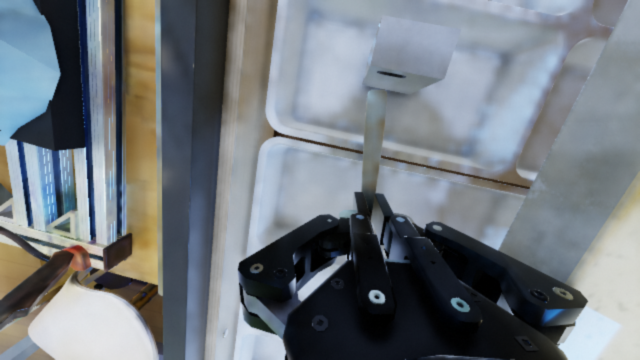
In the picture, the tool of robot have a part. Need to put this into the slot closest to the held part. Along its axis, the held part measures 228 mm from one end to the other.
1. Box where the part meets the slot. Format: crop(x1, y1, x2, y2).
crop(310, 50, 440, 180)
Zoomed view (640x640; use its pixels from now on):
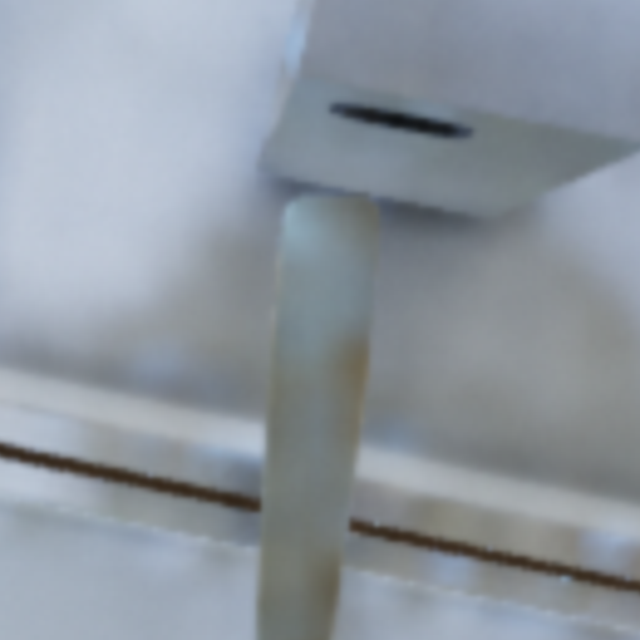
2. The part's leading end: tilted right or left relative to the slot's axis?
Left
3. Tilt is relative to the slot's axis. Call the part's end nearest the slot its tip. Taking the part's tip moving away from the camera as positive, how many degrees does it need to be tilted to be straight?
-6.6°
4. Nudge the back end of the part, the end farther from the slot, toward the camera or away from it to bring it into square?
Away from it
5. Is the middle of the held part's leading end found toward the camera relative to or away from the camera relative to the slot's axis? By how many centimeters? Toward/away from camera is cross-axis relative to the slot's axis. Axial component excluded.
Hard to tell from this view: somewhere between 0.9 cm toward and 0.4 cm away. A closer look or another angle would help.
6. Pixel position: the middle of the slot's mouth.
(401, 121)
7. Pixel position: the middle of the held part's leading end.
(333, 197)
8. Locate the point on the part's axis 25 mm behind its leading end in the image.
(317, 369)
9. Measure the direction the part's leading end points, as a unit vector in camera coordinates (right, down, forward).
[0.06, -0.99, -0.14]
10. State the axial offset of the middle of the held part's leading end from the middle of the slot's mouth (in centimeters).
1.3 cm
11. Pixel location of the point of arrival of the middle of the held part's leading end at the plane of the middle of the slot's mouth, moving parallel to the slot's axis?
(357, 104)
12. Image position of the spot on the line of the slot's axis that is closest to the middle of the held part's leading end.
(376, 211)
